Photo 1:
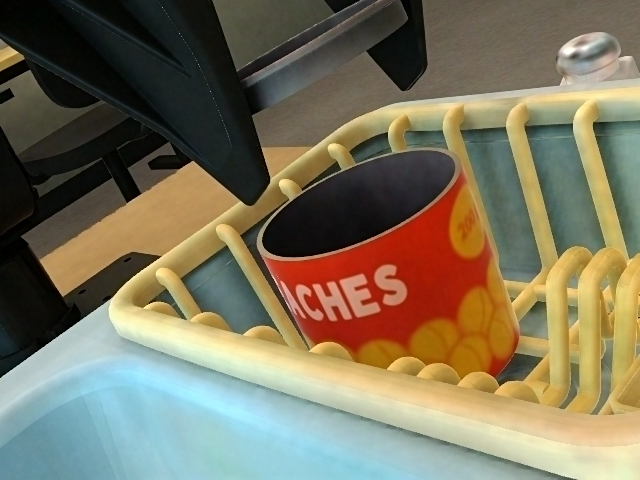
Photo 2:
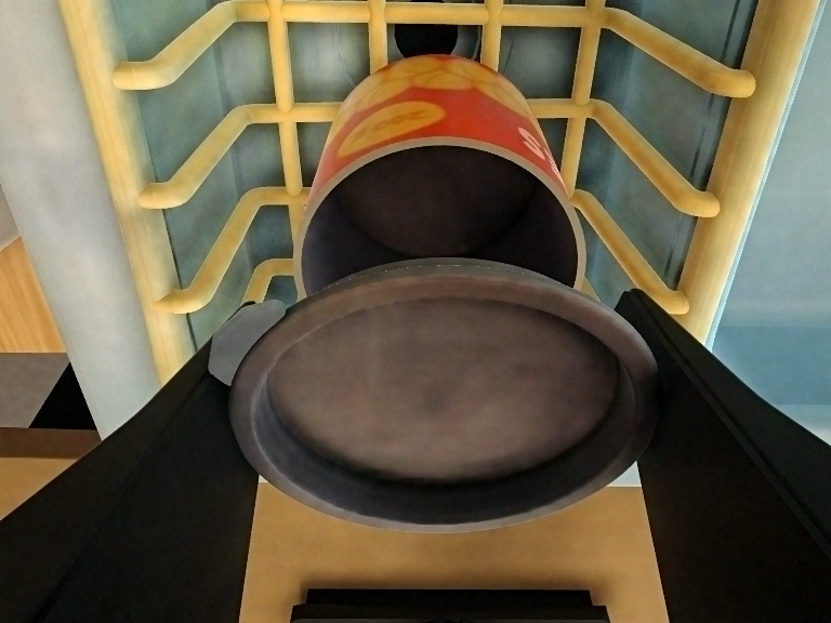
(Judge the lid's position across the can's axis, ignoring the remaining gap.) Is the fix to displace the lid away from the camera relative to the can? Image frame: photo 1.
Yes
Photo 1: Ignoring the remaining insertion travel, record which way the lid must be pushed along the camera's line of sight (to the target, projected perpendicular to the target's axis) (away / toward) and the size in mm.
Away, 1.9 mm
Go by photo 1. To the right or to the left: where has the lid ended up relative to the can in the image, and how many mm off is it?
To the right, 2.2 mm
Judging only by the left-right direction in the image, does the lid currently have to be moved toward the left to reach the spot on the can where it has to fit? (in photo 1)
Yes
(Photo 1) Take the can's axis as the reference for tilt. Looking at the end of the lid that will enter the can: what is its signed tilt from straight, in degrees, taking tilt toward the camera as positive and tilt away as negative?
7°
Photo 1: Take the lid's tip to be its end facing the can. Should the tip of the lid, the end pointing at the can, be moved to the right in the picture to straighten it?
No
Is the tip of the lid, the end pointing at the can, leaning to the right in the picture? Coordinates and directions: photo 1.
Yes
